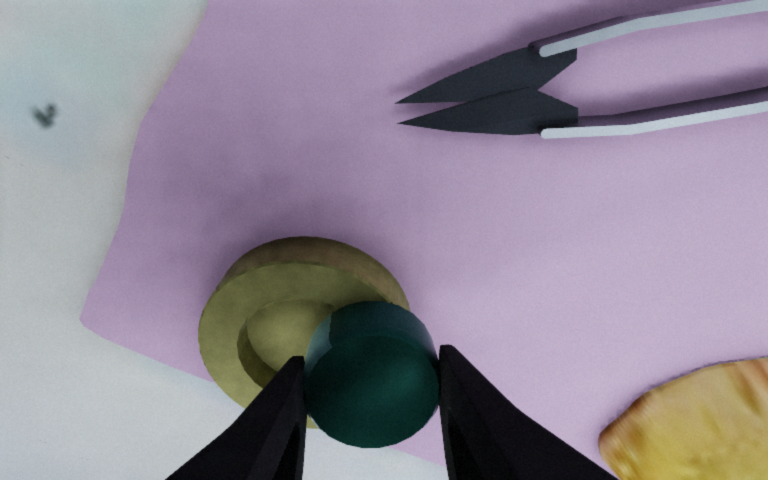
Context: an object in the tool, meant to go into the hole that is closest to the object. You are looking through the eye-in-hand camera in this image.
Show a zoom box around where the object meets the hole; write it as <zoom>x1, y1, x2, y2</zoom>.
<zoom>200, 30, 650, 480</zoom>
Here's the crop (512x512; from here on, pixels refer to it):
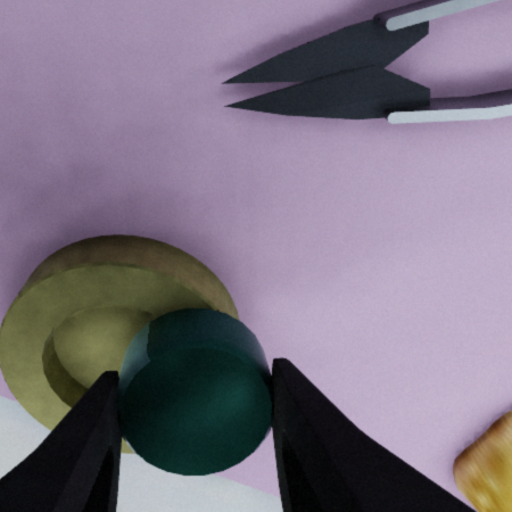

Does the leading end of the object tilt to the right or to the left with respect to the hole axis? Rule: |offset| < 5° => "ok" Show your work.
Leading end at (194, 374)
10 mm back along its center line: (195, 399)
If it were straight, that would be at (191, 406)
The difference has a component of 2.7 px to the right
At about 4.62 px/mm, that's 2.7 / 4.62 = 0.6 mm
Its back end leans asin(0.6 / 10) = 3° that way, so its leading end points to the left
=> ok

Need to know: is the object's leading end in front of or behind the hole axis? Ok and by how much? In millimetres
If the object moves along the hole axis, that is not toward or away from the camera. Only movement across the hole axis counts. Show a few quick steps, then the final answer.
Leading end at (194, 374), hole at (119, 369)
Gap along the axis ≈ 4.0 mm
Pushed straight in, it lands at (195, 362)
Its miss has a component of 19.2 px toward the viewer
Scale that way ≈ 3.2 px/mm
Offset = 19.2 / 3.2 = 6.0 mm
=> 6.0 mm in front

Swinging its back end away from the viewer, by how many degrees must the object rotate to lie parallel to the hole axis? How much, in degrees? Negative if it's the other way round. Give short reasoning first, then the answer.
Leading end at (194, 374)
10 mm back along its center line: (195, 399)
If it were straight, that would be at (191, 406)
The difference has a component of 6.0 px toward the viewer
At about 3.47 px/mm, that's 6.0 / 3.47 = 1.7 mm
Its back end leans asin(1.7 / 10) = 10° that way, so its leading end points away from the viewer
=> 10
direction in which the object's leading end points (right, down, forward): [-0.05, -0.31, 0.95]
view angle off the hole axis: 43°
